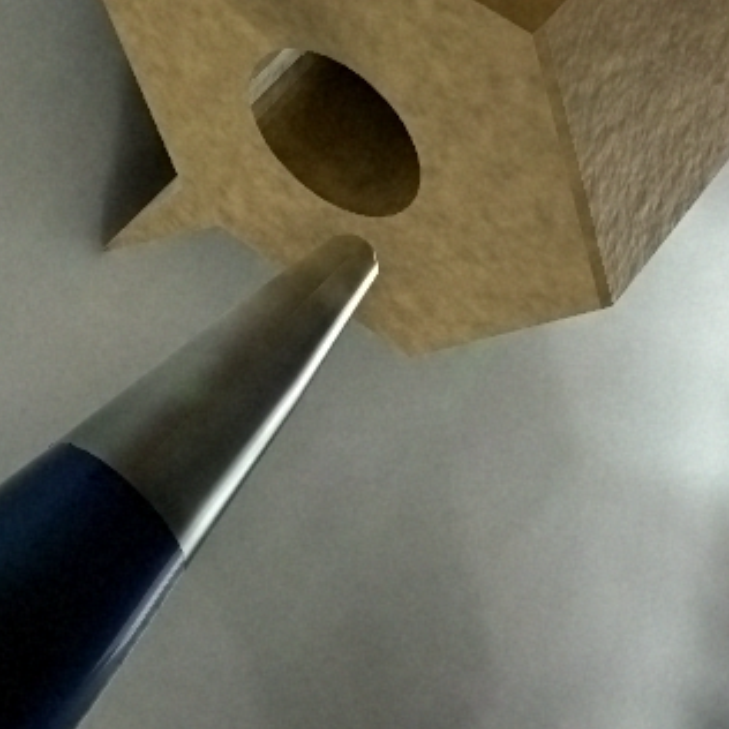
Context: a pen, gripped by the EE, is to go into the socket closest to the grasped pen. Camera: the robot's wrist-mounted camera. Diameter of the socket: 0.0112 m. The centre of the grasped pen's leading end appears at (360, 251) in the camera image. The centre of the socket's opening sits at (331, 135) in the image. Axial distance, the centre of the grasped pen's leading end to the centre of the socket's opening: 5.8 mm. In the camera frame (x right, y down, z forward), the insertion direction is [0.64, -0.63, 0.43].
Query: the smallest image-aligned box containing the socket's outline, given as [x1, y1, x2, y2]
[248, 48, 420, 216]

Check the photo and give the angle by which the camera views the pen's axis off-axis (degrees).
59°

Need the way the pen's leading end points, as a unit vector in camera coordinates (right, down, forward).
[0.67, -0.62, 0.41]

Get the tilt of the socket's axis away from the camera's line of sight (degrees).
56°

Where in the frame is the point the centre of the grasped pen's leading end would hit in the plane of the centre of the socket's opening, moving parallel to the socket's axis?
(424, 181)

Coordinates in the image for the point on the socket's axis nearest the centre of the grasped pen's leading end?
(267, 201)

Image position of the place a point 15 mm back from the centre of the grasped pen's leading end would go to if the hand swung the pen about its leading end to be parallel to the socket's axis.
(174, 453)

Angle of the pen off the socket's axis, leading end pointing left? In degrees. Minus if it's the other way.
-1

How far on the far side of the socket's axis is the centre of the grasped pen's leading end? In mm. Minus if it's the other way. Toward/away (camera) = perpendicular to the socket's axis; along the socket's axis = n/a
-3

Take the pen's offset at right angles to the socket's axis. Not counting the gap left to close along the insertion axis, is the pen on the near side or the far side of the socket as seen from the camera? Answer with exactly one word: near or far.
near

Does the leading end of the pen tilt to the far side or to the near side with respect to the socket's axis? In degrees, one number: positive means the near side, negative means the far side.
1
